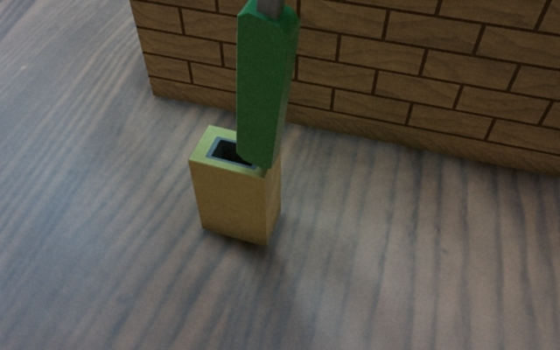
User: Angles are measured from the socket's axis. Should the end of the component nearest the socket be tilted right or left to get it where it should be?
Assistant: right
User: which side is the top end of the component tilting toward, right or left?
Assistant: right
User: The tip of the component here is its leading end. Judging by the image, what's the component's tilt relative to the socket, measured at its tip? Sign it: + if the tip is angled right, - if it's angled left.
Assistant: -3°
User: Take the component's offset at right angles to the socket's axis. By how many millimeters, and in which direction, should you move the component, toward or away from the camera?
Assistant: 7.6 mm away from the camera
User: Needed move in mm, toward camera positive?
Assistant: -7.6 mm
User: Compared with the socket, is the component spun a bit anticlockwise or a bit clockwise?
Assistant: clockwise
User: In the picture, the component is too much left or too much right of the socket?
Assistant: Too much right
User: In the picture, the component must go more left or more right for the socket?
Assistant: More left
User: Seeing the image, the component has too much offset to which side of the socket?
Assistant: The right
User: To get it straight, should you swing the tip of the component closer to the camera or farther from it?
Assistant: closer
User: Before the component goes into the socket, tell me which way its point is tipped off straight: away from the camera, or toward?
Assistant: Away
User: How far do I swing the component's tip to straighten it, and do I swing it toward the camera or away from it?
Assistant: 13°, toward the camera
